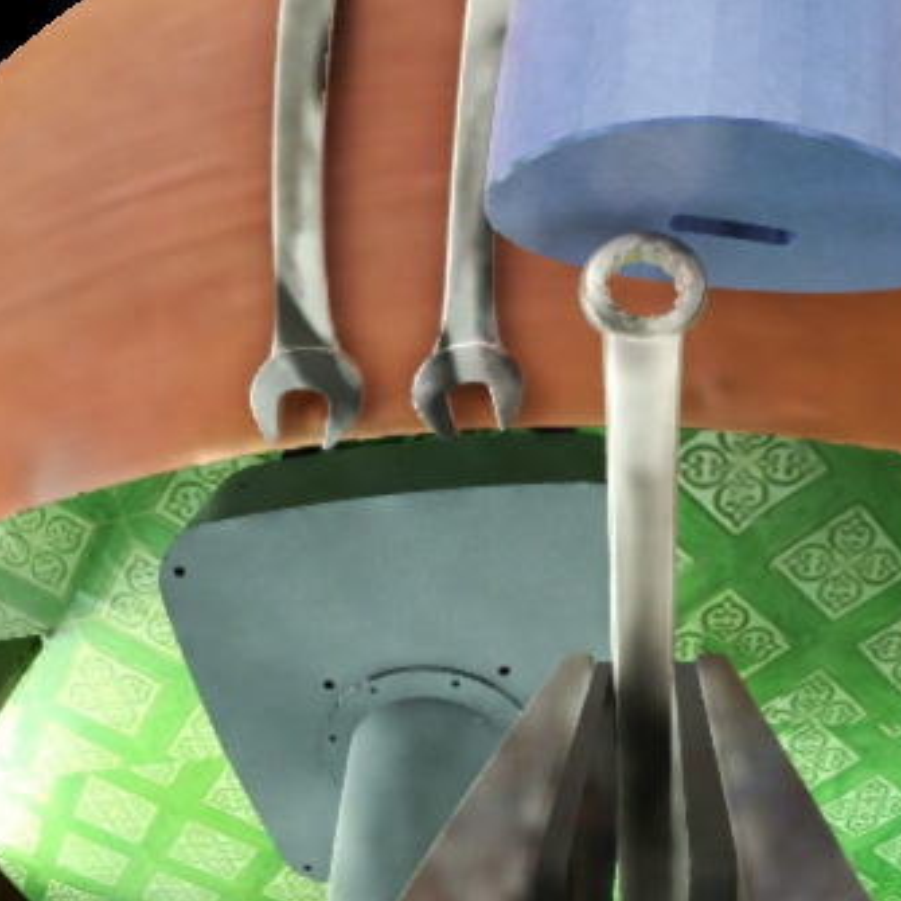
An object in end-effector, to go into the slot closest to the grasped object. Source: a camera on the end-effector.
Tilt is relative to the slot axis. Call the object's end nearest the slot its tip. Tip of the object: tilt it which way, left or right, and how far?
4° to the right
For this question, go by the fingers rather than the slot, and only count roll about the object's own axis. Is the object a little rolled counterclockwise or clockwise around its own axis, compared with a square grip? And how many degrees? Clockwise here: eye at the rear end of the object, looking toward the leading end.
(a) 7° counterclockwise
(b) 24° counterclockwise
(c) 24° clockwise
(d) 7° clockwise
d
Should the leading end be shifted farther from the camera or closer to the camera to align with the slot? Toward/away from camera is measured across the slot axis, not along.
Farther
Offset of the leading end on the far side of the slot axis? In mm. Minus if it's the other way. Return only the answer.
-3.7
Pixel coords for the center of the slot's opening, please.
(732, 229)
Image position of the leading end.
(643, 234)
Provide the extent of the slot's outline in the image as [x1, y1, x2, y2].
[665, 213, 801, 246]
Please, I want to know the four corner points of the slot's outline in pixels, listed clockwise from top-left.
(674, 213), (801, 233), (784, 246), (665, 229)
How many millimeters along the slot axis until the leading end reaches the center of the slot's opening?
3.0 mm
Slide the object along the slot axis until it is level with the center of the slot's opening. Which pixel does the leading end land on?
(645, 214)
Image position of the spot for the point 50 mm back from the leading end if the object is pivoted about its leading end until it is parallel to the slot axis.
(619, 620)
